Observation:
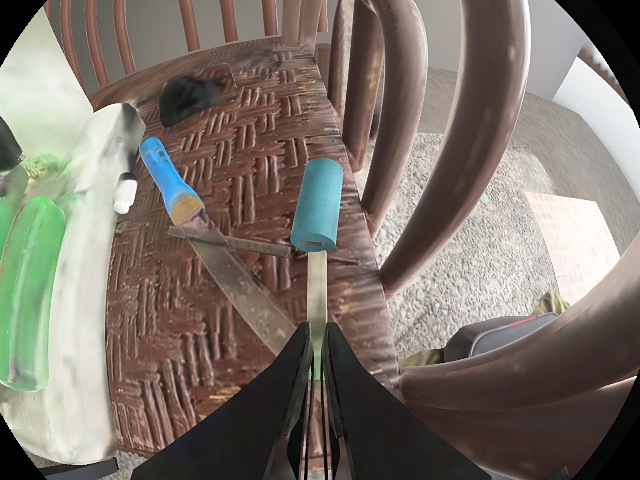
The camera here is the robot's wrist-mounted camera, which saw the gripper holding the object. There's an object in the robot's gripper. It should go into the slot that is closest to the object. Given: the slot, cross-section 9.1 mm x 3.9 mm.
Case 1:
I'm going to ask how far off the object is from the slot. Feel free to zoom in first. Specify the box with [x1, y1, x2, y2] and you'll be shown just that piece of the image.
[260, 220, 370, 330]
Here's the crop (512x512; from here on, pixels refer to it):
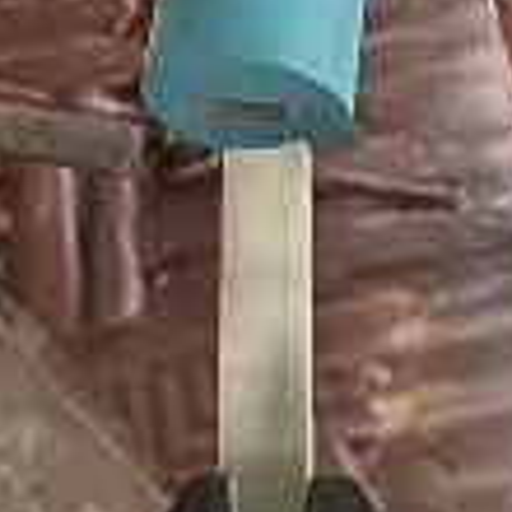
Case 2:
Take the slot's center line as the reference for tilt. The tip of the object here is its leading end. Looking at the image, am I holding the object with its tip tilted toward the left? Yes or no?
Yes
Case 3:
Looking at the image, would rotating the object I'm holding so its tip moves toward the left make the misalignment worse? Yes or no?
Yes
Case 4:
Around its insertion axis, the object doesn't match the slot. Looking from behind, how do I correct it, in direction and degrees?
Clockwise by 13.5°
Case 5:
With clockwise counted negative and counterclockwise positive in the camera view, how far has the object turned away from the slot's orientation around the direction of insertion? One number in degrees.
+13.5°
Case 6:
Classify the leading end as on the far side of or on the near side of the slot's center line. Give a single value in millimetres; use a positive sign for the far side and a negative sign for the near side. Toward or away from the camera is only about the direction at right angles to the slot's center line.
2
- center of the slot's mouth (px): (244, 108)
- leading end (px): (266, 150)
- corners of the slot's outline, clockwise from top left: (196, 94), (290, 104), (290, 122), (199, 112)
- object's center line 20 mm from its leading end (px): (266, 348)
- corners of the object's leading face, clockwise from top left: (223, 149), (303, 140), (309, 152), (231, 159)
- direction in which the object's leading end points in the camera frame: [0.00, -0.90, 0.45]
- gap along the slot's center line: 3 mm
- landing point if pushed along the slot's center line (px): (271, 122)
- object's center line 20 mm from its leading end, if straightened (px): (238, 346)
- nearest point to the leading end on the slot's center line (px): (239, 137)
